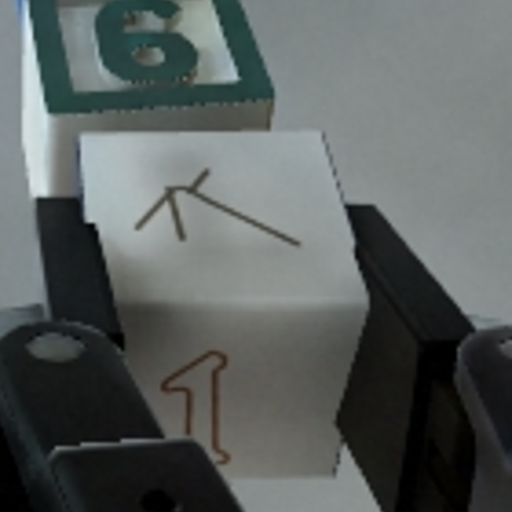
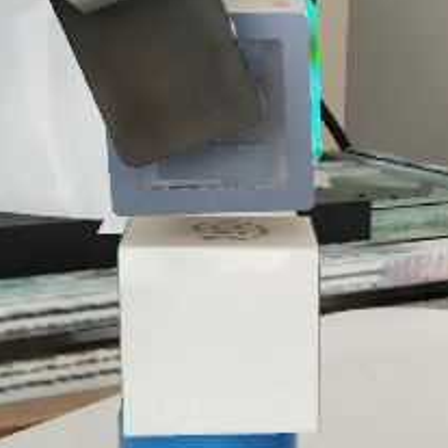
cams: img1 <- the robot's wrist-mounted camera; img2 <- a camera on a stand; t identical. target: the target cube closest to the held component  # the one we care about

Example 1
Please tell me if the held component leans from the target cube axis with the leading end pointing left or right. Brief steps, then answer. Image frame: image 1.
Leading end at (188, 218)
30 mm back along its center line: (224, 396)
If it were straight, that would be at (240, 405)
The difference has a component of 13.5 px left
At about 8.93 px/mm, that's 13.5 / 8.93 = 1.5 mm
Its tail end leans asin(1.5 / 30) = 3° that way, so its leading end points right
=> Right
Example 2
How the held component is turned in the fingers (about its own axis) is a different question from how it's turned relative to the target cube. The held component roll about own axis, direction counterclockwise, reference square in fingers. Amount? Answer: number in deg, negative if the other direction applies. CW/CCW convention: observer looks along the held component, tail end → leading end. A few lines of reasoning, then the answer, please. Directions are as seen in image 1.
Across its leading end, its midline runs from (71, 220) to (305, 216)
Square in the fingers, that would run from (71, 216) to (304, 219)
So it's rolled about 2° counterclockwise
=> 2
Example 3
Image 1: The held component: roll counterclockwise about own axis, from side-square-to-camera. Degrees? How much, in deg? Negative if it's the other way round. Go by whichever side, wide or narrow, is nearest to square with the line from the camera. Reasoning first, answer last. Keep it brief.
Across its leading end, its midline runs from (71, 220) to (305, 216)
Square to the camera, that would run from (73, 239) to (305, 196)
So it's rolled about 13° clockwise
=> -13
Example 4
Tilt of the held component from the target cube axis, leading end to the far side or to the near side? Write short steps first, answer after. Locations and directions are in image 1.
Leading end at (188, 218)
30 mm back along its center line: (224, 396)
If it were straight, that would be at (240, 405)
The difference has a component of 11.8 px to the near side
At about 5.28 px/mm, that's 11.8 / 5.28 = 2.2 mm
Its tail end leans asin(2.2 / 30) = 4° that way, so its leading end points to the far side
=> Far side
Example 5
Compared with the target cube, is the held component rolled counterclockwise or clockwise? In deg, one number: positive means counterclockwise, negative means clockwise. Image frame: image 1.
-1
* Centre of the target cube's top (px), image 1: (155, 193)
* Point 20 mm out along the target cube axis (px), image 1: (185, 306)
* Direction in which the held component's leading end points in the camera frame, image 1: [0.00, -0.61, 0.80]
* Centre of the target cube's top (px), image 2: (220, 229)
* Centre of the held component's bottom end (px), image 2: (217, 191)
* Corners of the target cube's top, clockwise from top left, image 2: (129, 211), (311, 215), (321, 248), (115, 245)
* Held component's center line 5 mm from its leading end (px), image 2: (216, 161)
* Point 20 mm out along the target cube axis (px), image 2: (221, 105)
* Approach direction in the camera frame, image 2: [-0.06, 0.97, 0.22]
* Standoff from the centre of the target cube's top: 5.6 mm
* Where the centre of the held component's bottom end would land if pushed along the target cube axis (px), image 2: (217, 225)
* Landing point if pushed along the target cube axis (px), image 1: (179, 188)
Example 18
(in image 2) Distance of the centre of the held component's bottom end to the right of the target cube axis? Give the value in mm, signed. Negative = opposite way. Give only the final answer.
-0.6
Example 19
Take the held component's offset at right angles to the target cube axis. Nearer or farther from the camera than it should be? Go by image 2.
farther
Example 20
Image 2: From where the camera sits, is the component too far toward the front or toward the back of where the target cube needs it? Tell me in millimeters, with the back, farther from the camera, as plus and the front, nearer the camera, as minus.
+3.2 mm
